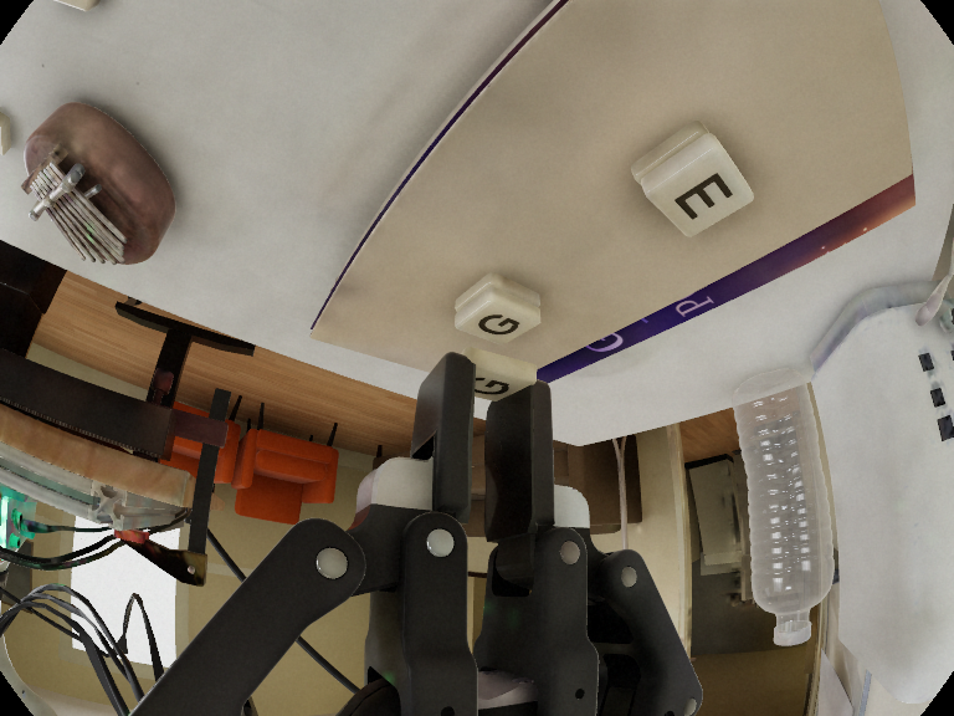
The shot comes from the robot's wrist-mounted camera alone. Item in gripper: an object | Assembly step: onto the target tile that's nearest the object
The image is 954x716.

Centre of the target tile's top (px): [497, 326]
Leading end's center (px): [489, 369]
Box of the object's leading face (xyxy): [443, 345, 539, 388]
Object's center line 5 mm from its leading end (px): [487, 386]
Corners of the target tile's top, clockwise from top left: [452, 328], [491, 300], [543, 323], [502, 347]
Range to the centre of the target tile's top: 11.6 cm
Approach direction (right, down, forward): [0.02, -0.90, 0.44]
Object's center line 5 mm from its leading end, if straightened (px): [489, 387]
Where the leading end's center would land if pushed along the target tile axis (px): [489, 314]

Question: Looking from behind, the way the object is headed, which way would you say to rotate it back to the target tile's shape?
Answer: Clockwise.

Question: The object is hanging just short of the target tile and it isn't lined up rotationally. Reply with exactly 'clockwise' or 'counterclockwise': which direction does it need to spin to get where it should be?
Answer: clockwise

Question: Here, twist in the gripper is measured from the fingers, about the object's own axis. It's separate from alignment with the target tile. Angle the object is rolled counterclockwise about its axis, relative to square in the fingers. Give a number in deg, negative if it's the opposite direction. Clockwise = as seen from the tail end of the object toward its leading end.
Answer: 6

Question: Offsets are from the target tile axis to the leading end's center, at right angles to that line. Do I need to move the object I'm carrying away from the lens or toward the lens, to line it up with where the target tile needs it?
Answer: I need to move it away from the lens.

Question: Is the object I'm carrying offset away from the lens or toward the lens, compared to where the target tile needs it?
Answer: It's offset toward the lens.

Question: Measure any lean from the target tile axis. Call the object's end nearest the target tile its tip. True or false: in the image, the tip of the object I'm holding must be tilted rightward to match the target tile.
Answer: False
